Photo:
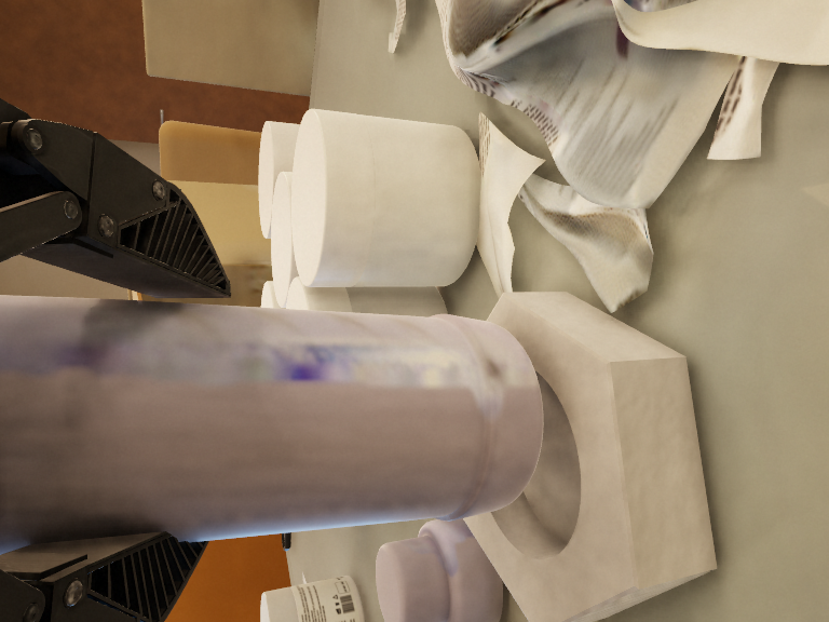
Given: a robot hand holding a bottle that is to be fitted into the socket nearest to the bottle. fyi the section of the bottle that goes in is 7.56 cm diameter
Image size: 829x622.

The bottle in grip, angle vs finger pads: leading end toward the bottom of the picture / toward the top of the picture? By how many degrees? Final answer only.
0.1° up
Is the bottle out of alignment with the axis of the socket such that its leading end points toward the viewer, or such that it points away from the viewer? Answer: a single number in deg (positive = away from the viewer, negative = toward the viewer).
5.9
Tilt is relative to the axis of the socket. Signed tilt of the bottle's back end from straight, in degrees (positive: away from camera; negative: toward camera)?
-5.9°
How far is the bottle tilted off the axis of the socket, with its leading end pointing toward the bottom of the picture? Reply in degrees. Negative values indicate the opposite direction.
3.5
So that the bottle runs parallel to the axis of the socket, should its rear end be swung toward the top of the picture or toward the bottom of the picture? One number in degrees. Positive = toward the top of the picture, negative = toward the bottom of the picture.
-3.5
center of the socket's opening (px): (519, 457)
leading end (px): (490, 413)
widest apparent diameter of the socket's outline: 201 px
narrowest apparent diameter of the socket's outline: 101 px
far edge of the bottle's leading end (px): (447, 420)
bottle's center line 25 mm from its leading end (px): (435, 414)
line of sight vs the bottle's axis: 55.3°
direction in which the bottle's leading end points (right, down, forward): [0.89, 0.07, 0.45]
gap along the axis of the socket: 11.1 mm
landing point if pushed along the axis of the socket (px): (513, 410)
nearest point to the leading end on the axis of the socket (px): (494, 460)
